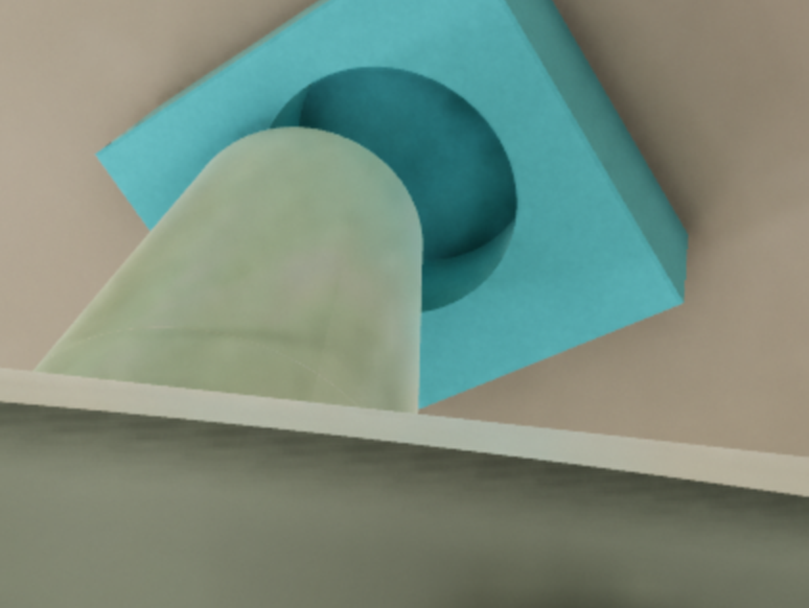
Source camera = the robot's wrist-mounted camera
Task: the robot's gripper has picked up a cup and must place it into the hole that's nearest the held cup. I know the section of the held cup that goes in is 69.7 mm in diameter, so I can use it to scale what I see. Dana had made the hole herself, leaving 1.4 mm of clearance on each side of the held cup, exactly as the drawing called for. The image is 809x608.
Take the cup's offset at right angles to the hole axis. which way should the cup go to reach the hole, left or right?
right
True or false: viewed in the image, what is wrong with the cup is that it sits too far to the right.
False
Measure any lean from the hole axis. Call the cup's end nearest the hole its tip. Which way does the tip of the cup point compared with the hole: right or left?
Left
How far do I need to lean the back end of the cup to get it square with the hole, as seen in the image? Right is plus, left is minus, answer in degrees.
-8°
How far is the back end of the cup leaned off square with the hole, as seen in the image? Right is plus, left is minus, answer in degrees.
8°
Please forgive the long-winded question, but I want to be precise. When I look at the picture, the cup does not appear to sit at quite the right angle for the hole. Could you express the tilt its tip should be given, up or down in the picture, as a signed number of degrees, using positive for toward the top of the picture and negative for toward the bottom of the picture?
-2°
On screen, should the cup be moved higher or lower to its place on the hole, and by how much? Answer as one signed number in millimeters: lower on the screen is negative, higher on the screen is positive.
+9.3 mm
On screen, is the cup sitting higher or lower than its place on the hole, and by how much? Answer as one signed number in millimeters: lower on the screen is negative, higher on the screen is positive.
-9.3 mm
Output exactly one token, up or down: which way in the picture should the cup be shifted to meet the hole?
up
